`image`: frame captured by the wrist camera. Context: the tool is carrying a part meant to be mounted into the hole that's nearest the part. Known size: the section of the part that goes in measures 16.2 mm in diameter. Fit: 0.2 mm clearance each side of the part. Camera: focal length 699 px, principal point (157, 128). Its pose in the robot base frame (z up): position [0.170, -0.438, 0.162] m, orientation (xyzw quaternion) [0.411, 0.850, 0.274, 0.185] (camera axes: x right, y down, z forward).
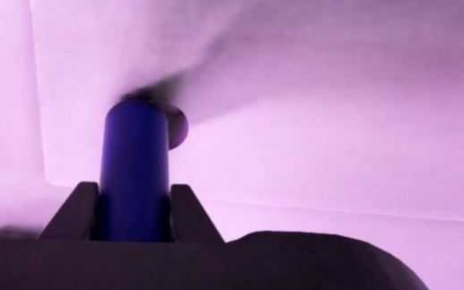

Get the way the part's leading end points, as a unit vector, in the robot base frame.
[0.05, -0.07, -1.00]

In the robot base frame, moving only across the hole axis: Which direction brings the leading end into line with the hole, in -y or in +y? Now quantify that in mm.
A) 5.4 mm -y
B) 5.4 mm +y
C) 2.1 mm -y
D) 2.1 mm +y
B
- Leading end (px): (136, 123)
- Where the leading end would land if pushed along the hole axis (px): (137, 118)
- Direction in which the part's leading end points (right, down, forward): [0.01, -0.62, 0.79]

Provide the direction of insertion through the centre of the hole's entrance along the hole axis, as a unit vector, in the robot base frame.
[0.00, 0.00, -1.00]

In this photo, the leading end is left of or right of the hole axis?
Left

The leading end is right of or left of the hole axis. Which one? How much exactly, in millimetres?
5.2 mm left
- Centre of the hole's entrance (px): (156, 126)
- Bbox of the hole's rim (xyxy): [124, 100, 188, 151]
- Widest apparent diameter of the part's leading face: 63 px
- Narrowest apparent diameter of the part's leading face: 49 px
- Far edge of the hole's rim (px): (151, 151)
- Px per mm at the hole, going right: 3.9

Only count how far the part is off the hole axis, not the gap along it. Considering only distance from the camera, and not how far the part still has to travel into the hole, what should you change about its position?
Move it farther from the camera

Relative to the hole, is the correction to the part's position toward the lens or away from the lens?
Away from the lens
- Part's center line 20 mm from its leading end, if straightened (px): (126, 175)

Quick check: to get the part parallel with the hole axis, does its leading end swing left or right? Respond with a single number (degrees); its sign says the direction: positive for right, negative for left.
+5

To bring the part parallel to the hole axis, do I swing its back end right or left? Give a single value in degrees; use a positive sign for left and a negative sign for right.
+5
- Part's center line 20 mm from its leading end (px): (133, 176)
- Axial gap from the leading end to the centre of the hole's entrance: 2.1 mm
